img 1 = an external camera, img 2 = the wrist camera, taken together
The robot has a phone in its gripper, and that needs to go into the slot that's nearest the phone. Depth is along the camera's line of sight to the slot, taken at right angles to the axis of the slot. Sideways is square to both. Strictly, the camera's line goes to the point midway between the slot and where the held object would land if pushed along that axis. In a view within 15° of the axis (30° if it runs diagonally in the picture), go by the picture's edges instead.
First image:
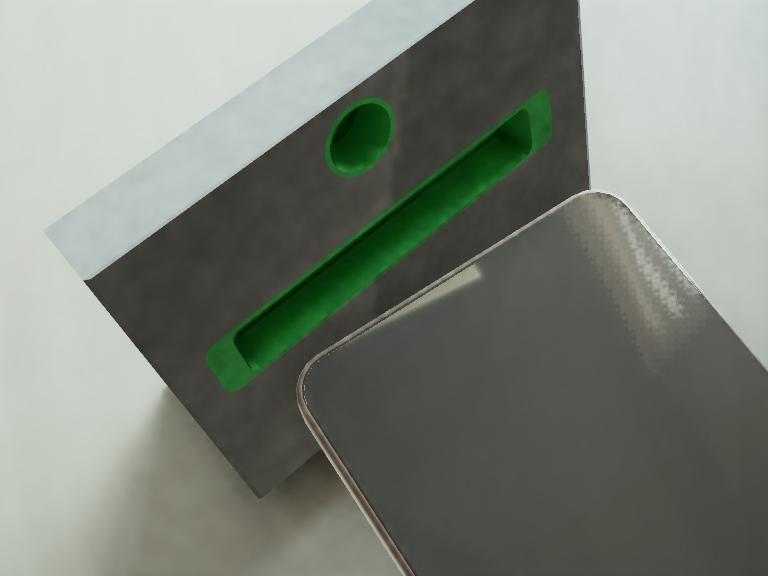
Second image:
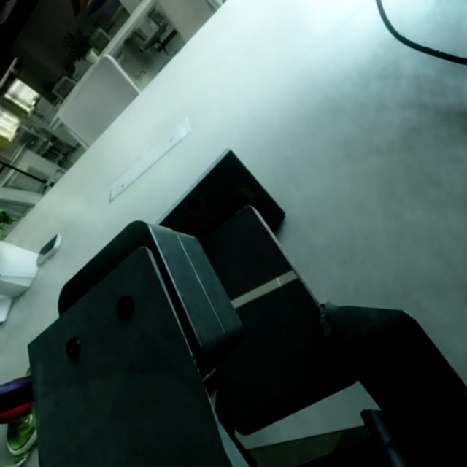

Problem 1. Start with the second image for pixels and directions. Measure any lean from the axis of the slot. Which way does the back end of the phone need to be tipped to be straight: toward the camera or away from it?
The back end needs to be tipped toward the camera.
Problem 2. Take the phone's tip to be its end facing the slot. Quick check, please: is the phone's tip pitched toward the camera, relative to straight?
Yes
